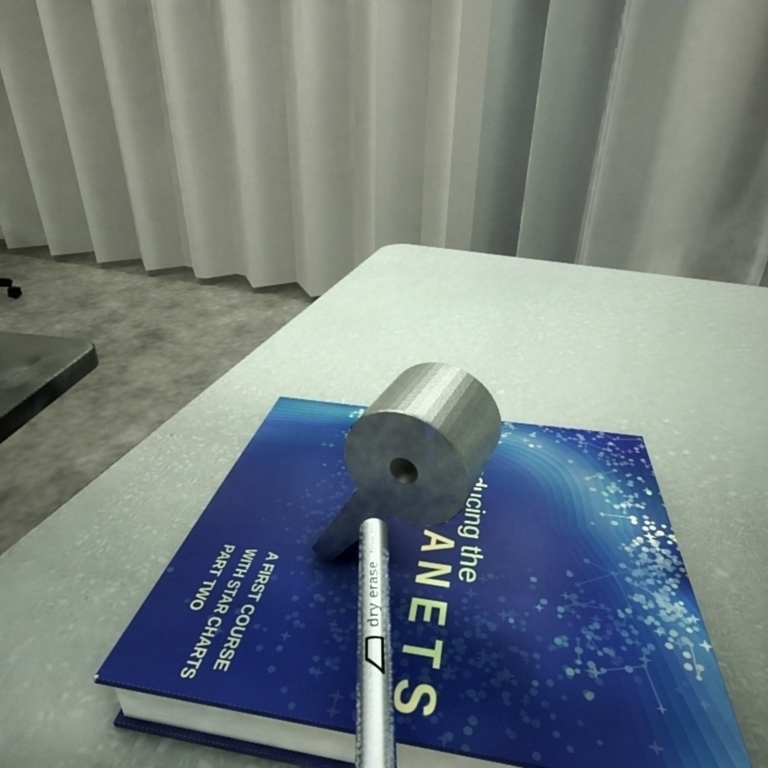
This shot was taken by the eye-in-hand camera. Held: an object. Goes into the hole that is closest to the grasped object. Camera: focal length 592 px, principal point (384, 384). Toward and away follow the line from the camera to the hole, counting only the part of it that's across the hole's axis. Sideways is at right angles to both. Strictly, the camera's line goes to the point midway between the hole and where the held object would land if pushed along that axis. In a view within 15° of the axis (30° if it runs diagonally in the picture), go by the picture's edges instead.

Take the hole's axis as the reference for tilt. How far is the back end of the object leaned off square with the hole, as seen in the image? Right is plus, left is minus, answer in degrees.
24°
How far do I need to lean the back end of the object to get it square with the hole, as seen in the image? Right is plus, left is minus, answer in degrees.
-24°
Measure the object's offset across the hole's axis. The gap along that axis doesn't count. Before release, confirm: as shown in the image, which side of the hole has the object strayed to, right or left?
Right
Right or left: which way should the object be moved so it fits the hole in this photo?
left
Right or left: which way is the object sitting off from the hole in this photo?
right
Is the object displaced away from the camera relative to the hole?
Yes
